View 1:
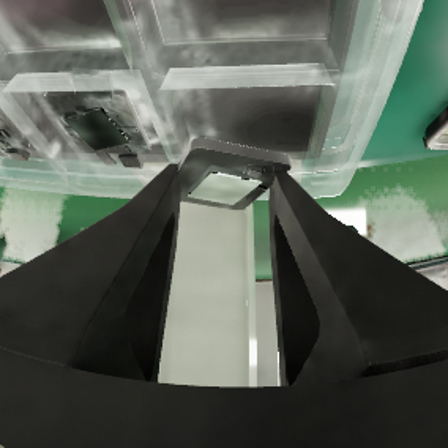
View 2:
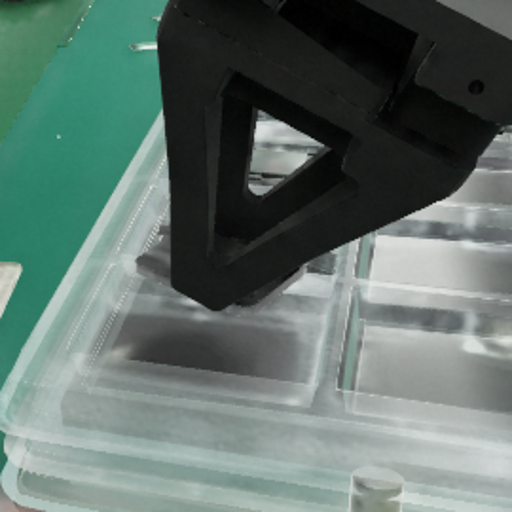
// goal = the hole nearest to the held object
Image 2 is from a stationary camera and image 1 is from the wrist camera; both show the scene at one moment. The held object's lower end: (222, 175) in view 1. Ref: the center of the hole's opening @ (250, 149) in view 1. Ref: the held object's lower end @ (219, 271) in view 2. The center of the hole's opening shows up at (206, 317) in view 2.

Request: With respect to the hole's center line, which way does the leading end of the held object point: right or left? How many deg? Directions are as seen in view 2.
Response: Left, 1°
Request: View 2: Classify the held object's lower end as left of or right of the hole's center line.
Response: Right
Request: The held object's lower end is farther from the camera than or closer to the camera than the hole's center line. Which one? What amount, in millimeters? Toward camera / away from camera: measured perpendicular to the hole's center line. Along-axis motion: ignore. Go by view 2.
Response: Farther, 8.4 mm
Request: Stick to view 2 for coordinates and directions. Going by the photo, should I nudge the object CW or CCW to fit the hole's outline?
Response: Nudge it 24° CCW.
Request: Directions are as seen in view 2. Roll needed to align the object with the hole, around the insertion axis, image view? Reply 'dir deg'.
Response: ccw 24
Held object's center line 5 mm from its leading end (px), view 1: (221, 189)
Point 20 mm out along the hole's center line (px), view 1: (251, 208)
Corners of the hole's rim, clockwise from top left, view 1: (160, 90), (337, 85), (309, 186), (194, 189)
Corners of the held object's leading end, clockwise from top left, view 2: (130, 271), (193, 228), (309, 271), (248, 320)
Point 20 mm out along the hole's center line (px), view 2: (207, 254)
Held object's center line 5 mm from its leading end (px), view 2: (220, 255)
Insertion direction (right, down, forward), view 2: [0.07, 0.79, 0.61]
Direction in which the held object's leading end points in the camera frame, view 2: [0.05, 0.79, 0.61]
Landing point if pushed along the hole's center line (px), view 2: (218, 300)
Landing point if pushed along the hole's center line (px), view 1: (223, 148)
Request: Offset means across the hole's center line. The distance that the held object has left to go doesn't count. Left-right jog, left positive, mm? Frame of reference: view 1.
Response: -8.8 mm
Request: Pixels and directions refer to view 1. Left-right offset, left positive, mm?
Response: 8.8 mm
